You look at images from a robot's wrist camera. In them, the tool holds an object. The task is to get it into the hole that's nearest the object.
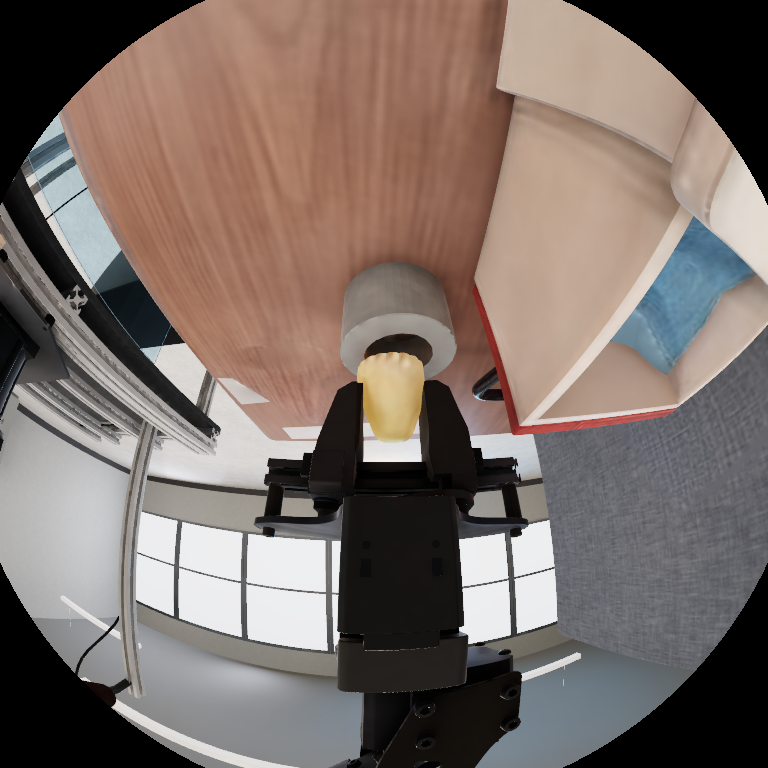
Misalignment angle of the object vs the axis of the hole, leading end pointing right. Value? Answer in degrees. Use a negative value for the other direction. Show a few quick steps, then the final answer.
Leading end at (390, 367)
30 mm back along its center line: (392, 426)
If it were straight, that would be at (393, 424)
The difference has a component of 1.5 px left
At about 2.28 px/mm, that's 1.5 / 2.28 = 0.7 mm
Its back end leans asin(0.7 / 30) = 1° that way, so its leading end points right
So: 1
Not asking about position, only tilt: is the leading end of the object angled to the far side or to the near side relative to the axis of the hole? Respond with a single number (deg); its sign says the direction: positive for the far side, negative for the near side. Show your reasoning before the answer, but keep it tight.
If it were straight, the object would be seen about 56° from end-on
It's seen about 61° from end-on
Its back end leans 61 - 56 = 5° to the far side, so its leading end points to the near side
So: -5
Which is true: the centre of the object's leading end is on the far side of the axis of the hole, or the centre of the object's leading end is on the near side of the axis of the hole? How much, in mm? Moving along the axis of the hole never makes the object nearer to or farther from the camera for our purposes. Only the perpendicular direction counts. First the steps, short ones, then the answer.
Leading end at (390, 367), hole at (398, 355)
Gap along the axis ≈ 4.1 mm
Pushed straight in, it lands at (390, 360)
Its miss has a component of 4.2 px to the far side
Scale that way ≈ 1.21 px/mm
Offset = 4.2 / 1.21 = 3.5 mm
So: far side, 3.5 mm
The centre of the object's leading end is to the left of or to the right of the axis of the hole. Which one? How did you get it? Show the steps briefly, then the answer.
Leading end at (390, 367), hole at (398, 355)
Gap along the axis ≈ 4.1 mm
Pushed straight in, it lands at (390, 360)
Its miss has a component of 8.6 px left
Scale that way ≈ 2.05 px/mm
Offset = 8.6 / 2.05 = 4.2 mm
So: left
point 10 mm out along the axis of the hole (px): (399, 372)
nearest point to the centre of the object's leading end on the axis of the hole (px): (399, 362)
